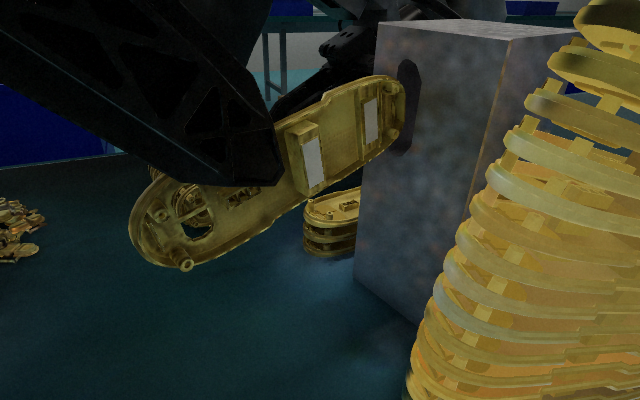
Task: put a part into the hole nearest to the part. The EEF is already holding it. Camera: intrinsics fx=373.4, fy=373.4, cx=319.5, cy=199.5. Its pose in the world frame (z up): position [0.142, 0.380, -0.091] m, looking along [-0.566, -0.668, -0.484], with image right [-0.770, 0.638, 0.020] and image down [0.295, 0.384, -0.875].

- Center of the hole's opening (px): (404, 111)
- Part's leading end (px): (401, 104)
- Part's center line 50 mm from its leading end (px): (295, 163)
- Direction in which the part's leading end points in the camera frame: [0.75, -0.48, 0.46]
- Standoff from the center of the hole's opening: 2.0 mm
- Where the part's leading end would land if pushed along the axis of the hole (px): (405, 103)

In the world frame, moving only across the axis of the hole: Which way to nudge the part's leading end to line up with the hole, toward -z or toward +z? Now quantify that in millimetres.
-z, 3.1 mm

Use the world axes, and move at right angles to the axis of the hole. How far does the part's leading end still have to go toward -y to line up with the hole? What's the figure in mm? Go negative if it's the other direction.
-0.1

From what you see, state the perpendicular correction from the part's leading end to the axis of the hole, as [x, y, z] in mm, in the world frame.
[0.0, 0.1, -3.1]

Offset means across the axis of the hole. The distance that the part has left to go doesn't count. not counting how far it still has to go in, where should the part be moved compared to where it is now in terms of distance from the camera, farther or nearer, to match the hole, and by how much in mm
farther, 1.2 mm

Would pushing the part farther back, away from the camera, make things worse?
No

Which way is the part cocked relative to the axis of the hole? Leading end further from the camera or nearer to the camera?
Nearer

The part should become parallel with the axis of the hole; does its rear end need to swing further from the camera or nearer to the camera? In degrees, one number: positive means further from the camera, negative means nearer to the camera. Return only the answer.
-4.2

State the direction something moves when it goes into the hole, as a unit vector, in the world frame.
[-1.00, 0.00, 0.00]
